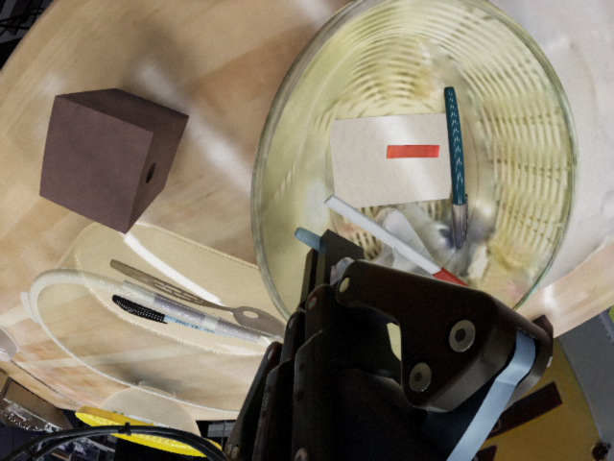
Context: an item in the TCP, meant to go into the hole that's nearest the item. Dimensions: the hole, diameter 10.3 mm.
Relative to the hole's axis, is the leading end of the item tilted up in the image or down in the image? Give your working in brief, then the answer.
Leading end at (295, 231)
10 mm back along its center line: (313, 241)
If it were straight, that would be at (314, 238)
The difference has a component of 2.5 px down in the image
At about 2.09 px/mm, that's 2.5 / 2.09 = 1.2 mm
Its rear end leans asin(1.2 / 10) = 7° that way, so its leading end points up in the image
Final answer: up

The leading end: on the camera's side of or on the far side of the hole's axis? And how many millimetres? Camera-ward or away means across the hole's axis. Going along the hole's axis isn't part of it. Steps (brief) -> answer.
Leading end at (295, 231), hole at (150, 172)
Gap along the axis ≈ 72.8 mm
Pushed straight in, it lands at (149, 172)
Its miss has a component of 1.5 px towards the camera
Scale that way ≈ 0.49 px/mm
Offset = 1.5 / 0.49 = 3.1 mm
Final answer: 3.1 mm to the camera's side
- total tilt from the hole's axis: 9°
